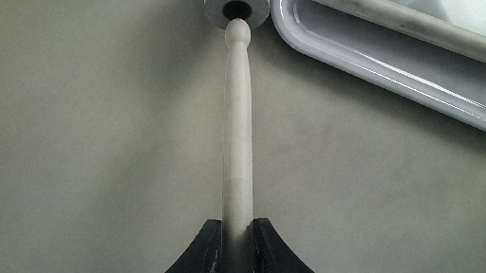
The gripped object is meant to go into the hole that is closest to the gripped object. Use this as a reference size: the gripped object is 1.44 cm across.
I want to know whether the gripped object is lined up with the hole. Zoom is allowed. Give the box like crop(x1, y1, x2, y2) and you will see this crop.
crop(180, 0, 320, 140)
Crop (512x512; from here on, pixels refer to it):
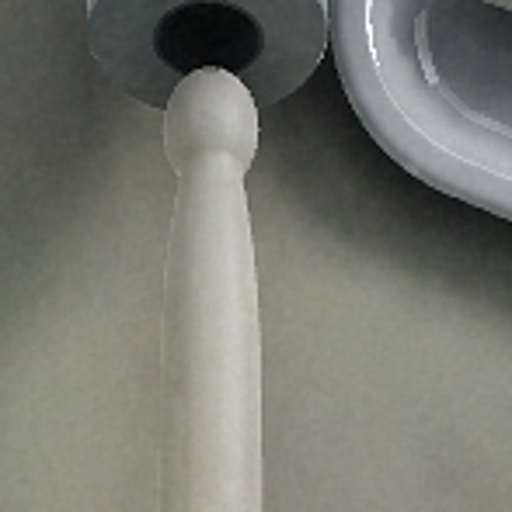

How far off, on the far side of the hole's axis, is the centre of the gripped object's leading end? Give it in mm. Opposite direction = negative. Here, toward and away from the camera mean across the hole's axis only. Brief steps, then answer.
Leading end at [210, 76], hole at [208, 41]
Gap along the axis ≈ 2.7 mm
Pushed straight in, it lands at [210, 61]
Its miss has a component of 19.9 px away from the camera
Scale that way ≈ 4.61 px/mm
Offset = 19.9 / 4.61 = 4.3 mm
Final answer: 4.3

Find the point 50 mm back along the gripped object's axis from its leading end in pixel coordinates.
[210, 376]

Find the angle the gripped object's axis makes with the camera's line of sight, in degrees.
51 degrees

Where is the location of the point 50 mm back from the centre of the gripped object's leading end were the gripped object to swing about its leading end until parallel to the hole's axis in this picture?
[212, 377]

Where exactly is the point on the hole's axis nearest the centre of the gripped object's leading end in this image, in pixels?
[208, 56]
